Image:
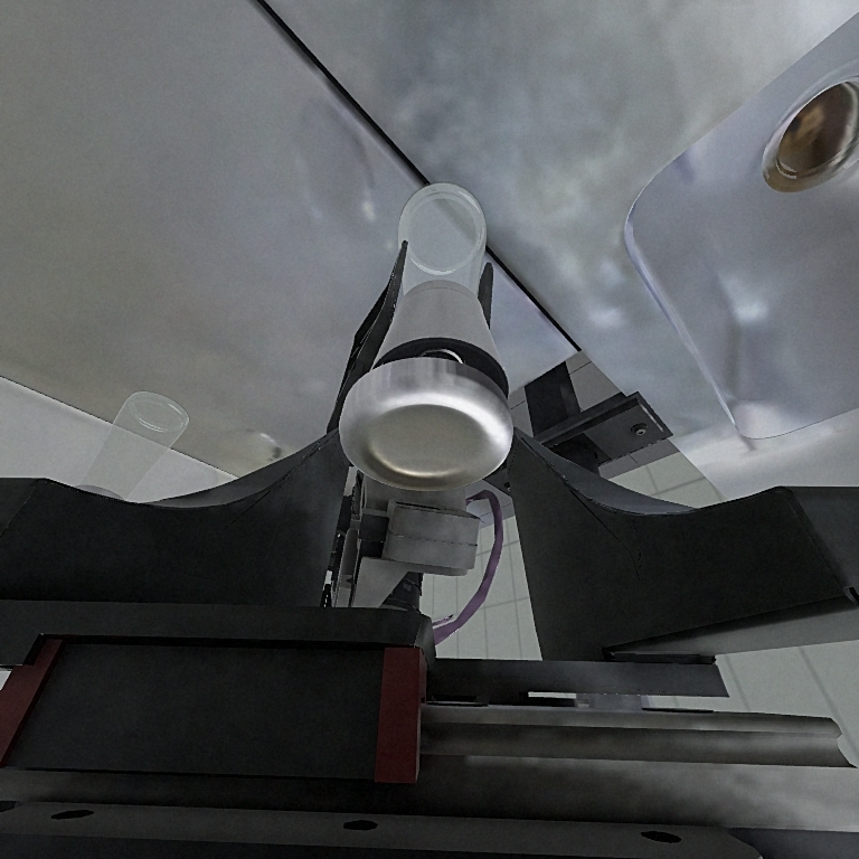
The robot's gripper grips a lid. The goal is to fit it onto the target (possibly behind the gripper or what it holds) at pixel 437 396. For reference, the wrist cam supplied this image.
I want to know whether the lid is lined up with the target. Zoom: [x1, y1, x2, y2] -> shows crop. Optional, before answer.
[330, 270, 610, 550]
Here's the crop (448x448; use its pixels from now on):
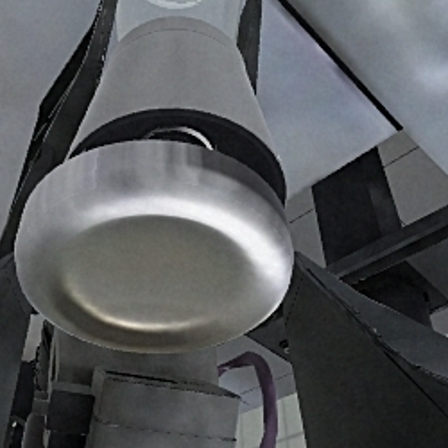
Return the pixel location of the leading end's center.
(154, 245)
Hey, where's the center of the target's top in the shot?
(172, 202)
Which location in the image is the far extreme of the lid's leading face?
(152, 320)
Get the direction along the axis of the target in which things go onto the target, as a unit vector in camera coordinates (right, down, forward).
[0.04, -0.76, 0.65]
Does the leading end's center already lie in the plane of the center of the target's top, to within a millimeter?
No
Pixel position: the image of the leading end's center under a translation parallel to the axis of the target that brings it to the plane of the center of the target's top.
(157, 189)
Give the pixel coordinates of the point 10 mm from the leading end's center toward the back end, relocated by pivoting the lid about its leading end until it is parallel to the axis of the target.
(152, 276)
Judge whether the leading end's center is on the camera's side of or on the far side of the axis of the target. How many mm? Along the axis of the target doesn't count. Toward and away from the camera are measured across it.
4.7 mm to the camera's side
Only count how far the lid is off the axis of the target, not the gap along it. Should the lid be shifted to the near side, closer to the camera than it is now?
No
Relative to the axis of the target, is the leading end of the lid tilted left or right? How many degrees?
1° left
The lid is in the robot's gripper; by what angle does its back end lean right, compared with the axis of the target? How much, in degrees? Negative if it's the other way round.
1
